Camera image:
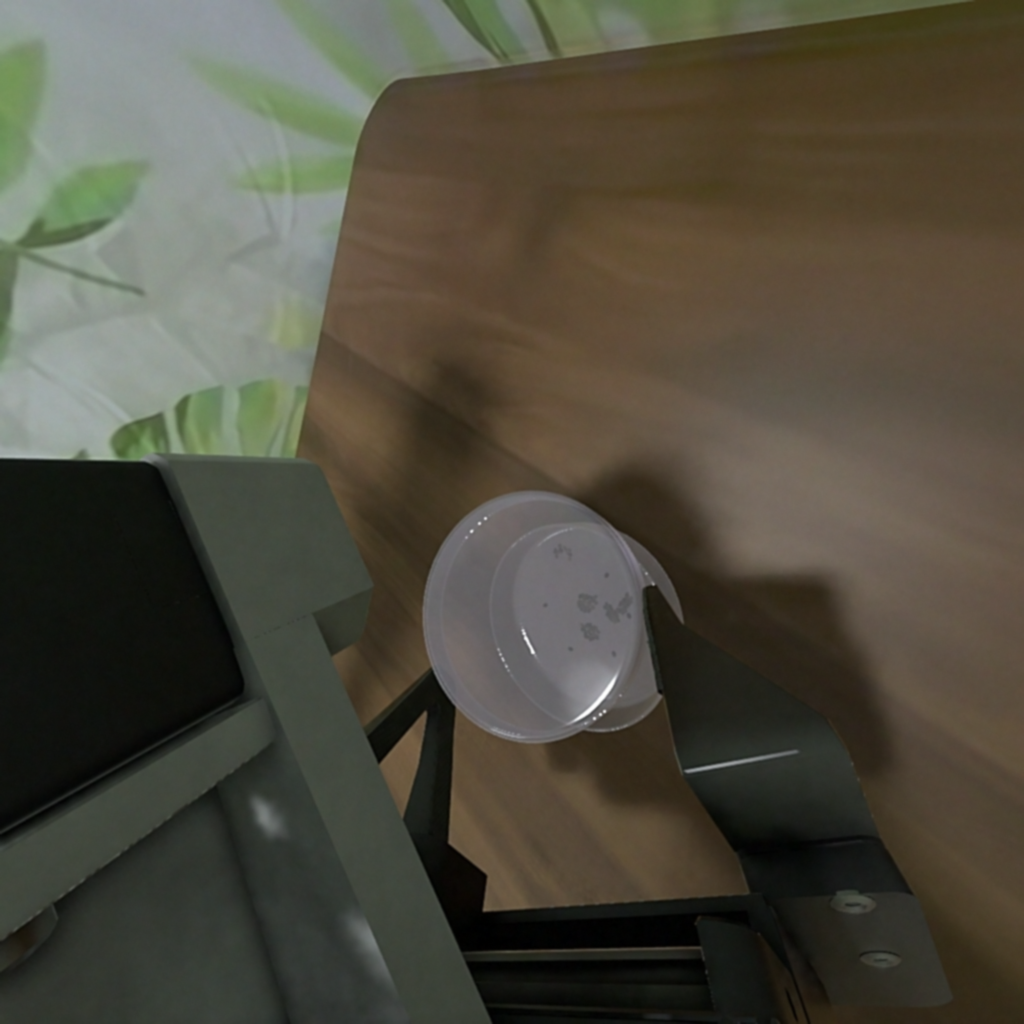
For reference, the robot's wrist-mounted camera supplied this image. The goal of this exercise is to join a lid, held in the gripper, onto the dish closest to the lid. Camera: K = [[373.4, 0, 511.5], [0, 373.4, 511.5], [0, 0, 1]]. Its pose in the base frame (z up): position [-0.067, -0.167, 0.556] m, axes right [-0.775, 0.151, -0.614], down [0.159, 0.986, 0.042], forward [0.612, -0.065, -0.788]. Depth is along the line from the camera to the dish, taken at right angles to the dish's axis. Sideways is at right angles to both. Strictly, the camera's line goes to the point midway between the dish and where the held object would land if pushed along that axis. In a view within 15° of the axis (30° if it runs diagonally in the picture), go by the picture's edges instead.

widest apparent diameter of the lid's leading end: 237 px
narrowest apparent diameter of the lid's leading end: 208 px
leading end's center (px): (530, 606)
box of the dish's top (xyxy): [489, 523, 673, 732]
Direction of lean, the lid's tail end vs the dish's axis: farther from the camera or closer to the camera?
closer
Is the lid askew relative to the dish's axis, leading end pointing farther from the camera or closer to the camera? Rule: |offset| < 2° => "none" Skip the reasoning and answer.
farther
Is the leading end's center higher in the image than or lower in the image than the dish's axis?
higher
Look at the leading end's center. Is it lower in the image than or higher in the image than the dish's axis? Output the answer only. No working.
higher
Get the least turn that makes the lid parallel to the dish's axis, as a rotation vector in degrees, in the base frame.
[-14, 11, 0]
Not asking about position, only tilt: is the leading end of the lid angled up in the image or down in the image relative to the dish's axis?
down
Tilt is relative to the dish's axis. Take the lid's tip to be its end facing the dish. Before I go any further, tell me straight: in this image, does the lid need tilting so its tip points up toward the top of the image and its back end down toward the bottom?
Yes
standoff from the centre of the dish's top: 17.3 mm
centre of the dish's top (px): (566, 625)
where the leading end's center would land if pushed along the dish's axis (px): (552, 597)
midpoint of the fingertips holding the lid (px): (537, 640)
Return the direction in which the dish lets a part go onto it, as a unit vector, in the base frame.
[0.00, 0.00, -1.00]
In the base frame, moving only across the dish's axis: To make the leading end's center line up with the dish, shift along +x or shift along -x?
-x
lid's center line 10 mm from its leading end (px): (518, 606)
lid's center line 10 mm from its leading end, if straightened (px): (515, 612)
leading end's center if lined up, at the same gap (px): (544, 637)
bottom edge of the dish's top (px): (617, 731)
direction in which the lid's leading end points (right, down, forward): [0.47, 0.23, 0.85]
